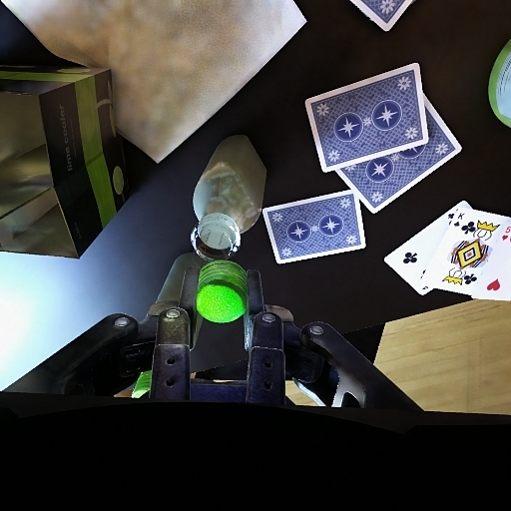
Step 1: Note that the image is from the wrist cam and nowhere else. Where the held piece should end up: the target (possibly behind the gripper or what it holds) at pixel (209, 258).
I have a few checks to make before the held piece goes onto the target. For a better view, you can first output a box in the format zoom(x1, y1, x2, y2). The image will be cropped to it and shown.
zoom(170, 210, 280, 320)
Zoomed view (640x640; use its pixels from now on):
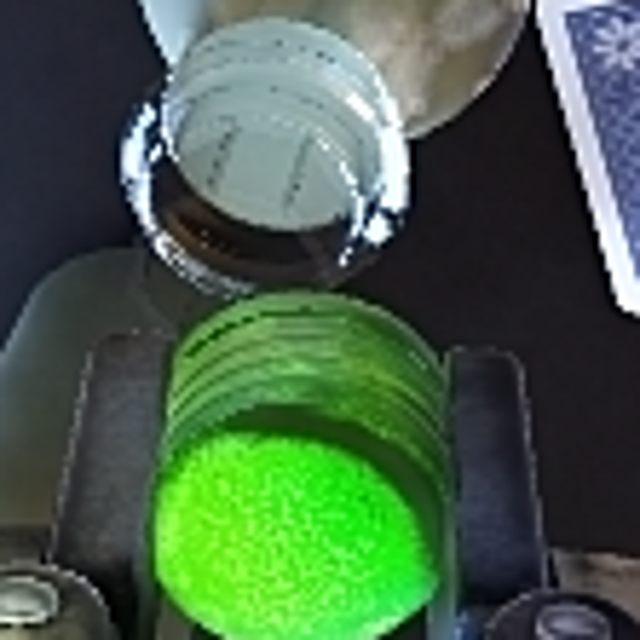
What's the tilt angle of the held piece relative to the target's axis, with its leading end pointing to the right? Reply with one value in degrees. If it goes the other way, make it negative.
-6.2
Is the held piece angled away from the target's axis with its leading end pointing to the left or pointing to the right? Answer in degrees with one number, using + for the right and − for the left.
-6.2
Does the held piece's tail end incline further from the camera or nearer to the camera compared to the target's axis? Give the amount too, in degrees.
nearer, 4.4°
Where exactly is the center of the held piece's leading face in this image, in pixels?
[305, 416]
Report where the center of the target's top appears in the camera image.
[231, 279]
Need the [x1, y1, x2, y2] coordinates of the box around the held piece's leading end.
[156, 288, 452, 536]
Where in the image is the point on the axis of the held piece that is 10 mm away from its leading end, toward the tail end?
[302, 482]
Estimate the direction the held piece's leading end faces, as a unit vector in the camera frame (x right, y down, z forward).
[-0.05, -0.49, 0.87]
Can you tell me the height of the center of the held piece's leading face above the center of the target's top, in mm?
20.2 mm
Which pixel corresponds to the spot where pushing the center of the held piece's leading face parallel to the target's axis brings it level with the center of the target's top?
[336, 292]
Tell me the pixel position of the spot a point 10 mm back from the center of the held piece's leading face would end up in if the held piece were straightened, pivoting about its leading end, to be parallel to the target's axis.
[287, 486]
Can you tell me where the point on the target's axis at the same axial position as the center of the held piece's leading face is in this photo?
[191, 403]
